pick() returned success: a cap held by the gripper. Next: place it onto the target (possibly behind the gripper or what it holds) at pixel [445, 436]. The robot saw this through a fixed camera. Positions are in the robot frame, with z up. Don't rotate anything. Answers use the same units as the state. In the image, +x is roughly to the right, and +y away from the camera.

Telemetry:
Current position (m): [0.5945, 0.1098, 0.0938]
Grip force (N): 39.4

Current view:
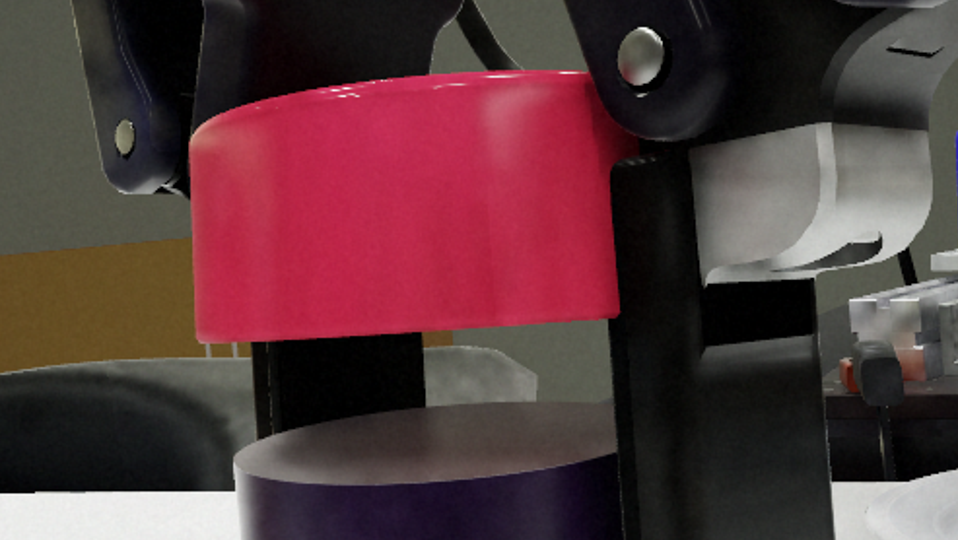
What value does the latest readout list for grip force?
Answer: 39.4 N
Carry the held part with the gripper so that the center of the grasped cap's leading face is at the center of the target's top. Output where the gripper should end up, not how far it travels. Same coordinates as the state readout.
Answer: [0.5926, 0.1103, 0.0829]
